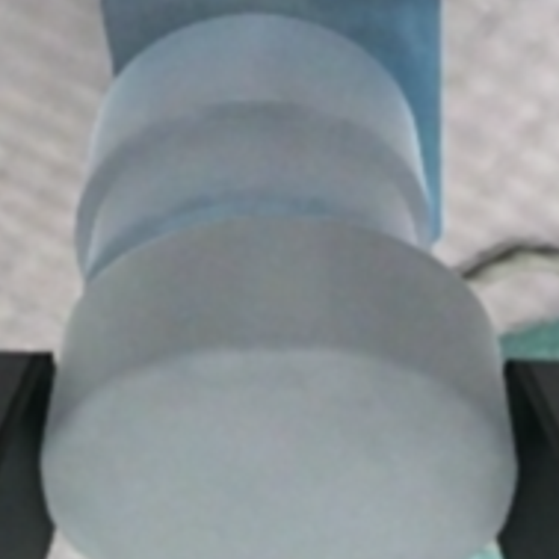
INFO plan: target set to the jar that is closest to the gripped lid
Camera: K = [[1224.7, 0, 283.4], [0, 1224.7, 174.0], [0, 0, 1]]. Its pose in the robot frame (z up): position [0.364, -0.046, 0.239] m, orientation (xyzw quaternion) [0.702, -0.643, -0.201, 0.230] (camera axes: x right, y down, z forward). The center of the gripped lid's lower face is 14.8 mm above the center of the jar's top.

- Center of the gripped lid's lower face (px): [279, 364]
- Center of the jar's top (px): [253, 329]
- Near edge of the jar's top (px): [252, 187]
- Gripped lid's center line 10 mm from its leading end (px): [278, 436]
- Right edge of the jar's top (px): [429, 328]
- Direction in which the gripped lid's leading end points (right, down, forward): [0.01, -0.68, 0.73]
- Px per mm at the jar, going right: 7.7
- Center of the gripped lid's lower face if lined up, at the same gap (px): [252, 413]
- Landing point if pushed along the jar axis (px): [278, 281]

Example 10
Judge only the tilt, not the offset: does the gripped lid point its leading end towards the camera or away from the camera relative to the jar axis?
Towards

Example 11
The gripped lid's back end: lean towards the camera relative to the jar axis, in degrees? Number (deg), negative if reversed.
-7

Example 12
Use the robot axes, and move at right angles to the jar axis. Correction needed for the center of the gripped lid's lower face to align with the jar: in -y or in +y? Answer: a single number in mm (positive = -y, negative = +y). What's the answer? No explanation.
-2.5

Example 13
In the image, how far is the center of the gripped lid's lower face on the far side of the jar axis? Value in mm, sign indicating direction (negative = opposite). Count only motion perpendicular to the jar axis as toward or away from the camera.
-8.1

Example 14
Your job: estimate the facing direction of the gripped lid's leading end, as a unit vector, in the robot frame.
[0.13, -0.01, -0.99]

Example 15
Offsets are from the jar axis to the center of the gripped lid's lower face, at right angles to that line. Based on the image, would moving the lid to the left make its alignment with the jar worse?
No

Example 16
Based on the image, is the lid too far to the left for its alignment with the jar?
No

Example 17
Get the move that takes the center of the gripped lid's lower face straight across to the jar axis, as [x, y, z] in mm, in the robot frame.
[-8.4, 2.5, 0.0]
